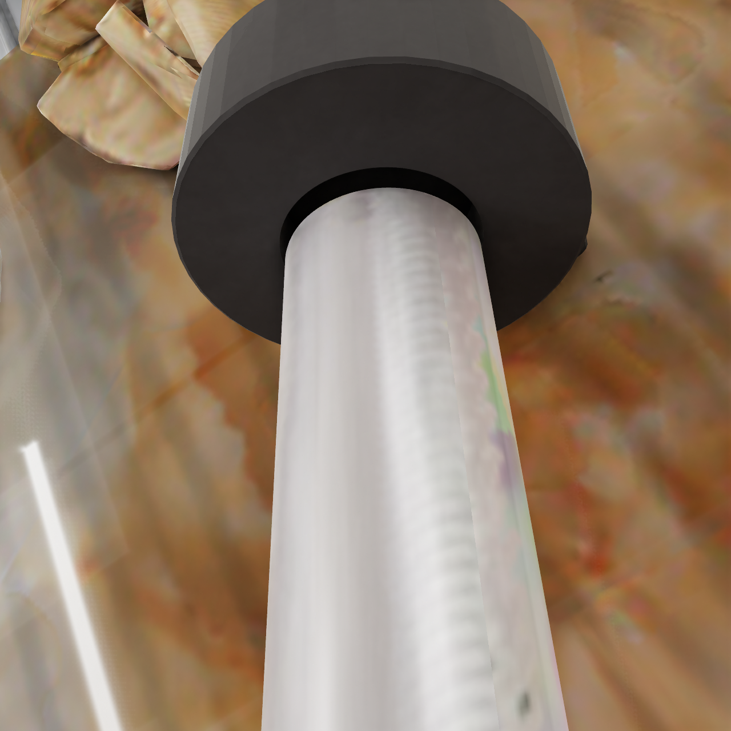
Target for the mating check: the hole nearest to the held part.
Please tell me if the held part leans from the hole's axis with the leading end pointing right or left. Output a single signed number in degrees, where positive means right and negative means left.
0
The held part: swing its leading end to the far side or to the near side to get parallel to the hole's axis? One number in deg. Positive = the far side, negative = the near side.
-1
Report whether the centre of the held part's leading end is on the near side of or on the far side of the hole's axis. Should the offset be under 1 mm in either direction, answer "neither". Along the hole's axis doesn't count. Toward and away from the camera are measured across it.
Far side
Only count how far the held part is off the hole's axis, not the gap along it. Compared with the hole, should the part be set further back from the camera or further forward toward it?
Further forward
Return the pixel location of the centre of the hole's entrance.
(381, 247)
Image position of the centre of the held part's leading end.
(383, 260)
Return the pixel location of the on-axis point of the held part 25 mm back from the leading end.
(389, 357)
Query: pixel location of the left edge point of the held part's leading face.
(286, 267)
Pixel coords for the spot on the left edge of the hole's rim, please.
(280, 253)
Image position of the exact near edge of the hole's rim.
(377, 167)
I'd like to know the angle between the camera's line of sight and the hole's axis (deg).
47
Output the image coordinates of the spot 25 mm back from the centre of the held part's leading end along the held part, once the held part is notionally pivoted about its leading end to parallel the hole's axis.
(388, 358)
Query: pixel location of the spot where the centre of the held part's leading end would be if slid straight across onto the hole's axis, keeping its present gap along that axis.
(381, 254)
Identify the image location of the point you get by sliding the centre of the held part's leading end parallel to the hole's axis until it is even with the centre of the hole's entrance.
(382, 254)
